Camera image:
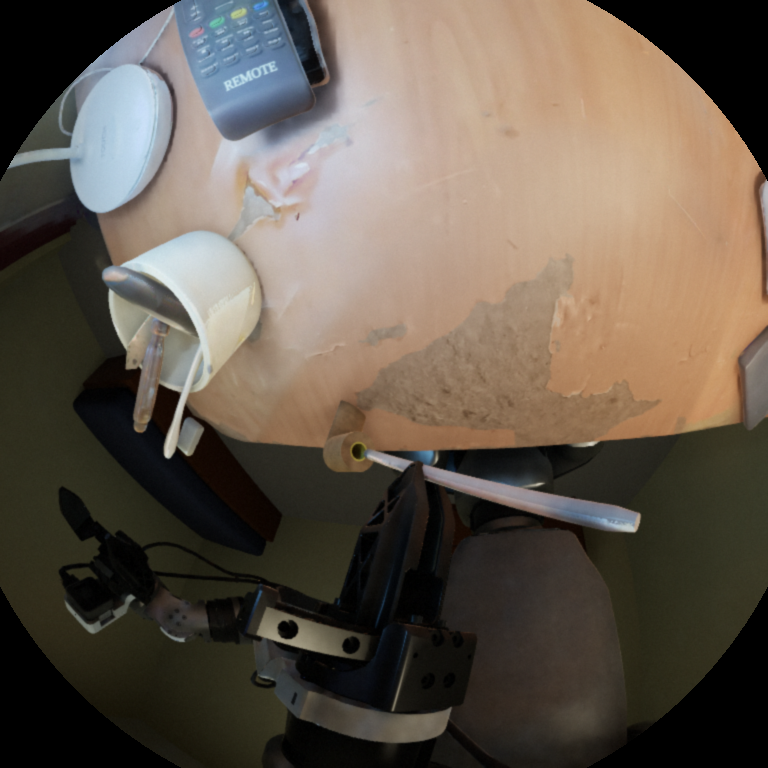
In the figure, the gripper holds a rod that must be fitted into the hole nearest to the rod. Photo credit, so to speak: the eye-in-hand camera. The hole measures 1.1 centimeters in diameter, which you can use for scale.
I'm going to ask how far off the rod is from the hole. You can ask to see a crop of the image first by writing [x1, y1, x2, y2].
[320, 400, 420, 500]
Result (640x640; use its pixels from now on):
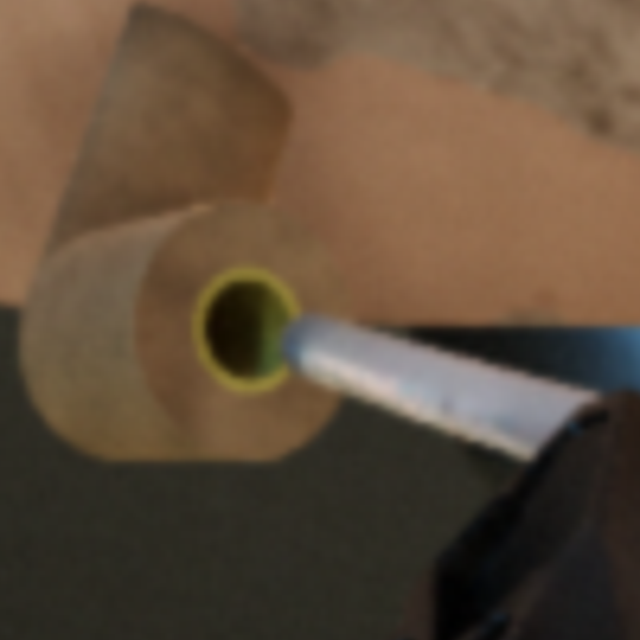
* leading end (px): (310, 345)
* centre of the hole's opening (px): (249, 330)
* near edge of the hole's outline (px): (204, 334)
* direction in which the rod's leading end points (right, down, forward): [-0.42, 0.09, 0.90]
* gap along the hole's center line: 2.6 mm
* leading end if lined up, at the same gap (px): (261, 328)
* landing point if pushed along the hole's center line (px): (297, 346)
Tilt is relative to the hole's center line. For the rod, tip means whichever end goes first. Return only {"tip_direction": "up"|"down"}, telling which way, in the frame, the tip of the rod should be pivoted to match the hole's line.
{"tip_direction": "down"}
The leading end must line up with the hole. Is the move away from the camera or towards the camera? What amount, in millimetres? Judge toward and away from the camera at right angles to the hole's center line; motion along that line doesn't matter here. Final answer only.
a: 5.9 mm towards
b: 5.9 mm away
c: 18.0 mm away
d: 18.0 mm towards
a
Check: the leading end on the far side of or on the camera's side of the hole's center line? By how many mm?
5.9 mm to the far side
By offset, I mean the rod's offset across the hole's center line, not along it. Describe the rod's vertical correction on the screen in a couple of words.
Move it up
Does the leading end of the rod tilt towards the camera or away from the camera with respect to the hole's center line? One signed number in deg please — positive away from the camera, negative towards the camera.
11
